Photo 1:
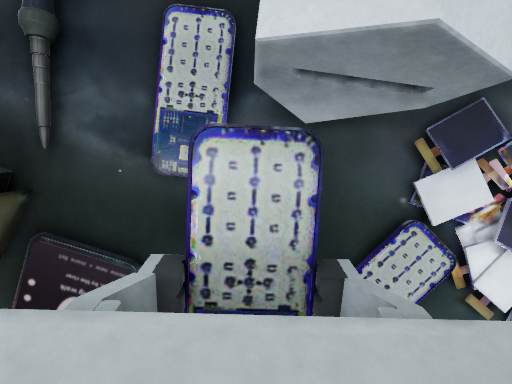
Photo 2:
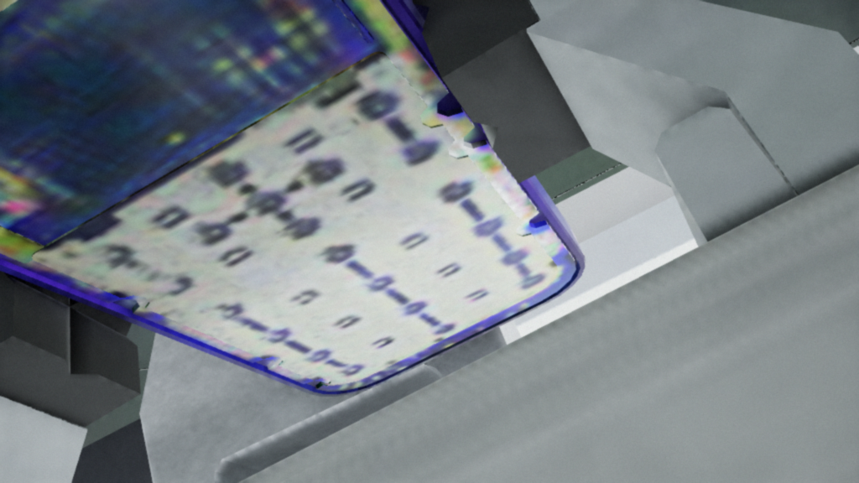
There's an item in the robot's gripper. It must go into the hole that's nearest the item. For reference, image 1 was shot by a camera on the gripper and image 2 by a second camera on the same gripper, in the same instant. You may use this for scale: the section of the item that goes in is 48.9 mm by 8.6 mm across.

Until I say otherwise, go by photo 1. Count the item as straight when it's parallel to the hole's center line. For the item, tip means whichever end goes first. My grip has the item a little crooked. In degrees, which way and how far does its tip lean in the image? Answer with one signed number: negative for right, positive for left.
5°

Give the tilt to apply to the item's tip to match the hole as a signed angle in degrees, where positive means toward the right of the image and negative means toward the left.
+5°

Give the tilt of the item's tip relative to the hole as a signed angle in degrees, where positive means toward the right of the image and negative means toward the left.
-5°

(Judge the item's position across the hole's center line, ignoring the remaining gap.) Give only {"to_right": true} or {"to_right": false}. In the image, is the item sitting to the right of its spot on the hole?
{"to_right": false}

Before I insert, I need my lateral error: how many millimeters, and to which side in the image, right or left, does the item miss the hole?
34 mm, left

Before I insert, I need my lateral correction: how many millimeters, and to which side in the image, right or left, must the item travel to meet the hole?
34 mm, right

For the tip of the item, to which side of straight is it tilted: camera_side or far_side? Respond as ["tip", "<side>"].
["tip", "camera_side"]

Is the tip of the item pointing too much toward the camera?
Yes

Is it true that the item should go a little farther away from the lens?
Yes

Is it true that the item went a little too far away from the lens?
No

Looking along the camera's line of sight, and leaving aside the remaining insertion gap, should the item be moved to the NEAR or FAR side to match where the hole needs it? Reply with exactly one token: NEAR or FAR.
FAR
